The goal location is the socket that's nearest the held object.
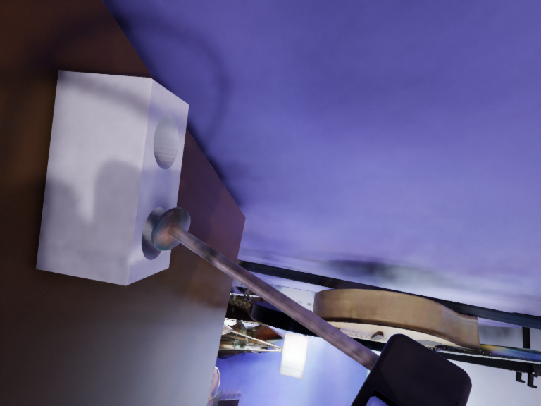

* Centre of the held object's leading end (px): [170, 228]
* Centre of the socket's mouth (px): [155, 233]
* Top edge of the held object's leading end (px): [180, 207]
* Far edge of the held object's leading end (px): [183, 232]
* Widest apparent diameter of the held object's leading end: 48 px
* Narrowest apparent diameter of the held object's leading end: 30 px
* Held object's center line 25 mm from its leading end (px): [214, 257]
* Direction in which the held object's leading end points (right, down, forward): [-0.80, -0.41, 0.45]
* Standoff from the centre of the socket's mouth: 4.4 mm
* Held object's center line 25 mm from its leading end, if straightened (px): [229, 237]
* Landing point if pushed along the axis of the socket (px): [160, 226]

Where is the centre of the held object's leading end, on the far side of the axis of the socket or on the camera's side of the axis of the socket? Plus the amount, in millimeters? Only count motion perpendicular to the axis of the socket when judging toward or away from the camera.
Far side, 2.4 mm

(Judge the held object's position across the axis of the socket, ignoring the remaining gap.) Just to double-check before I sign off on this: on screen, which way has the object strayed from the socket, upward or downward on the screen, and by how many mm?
Upward, 3.1 mm

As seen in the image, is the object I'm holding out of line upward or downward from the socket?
upward

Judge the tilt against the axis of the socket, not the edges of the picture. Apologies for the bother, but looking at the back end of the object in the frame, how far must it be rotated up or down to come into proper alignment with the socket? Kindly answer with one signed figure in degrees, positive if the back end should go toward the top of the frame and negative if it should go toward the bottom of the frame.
+19°

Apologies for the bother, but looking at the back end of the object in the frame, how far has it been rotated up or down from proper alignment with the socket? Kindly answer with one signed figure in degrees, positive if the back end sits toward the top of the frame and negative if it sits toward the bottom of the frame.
-19°

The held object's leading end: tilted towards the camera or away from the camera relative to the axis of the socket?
Away
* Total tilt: 25 deg
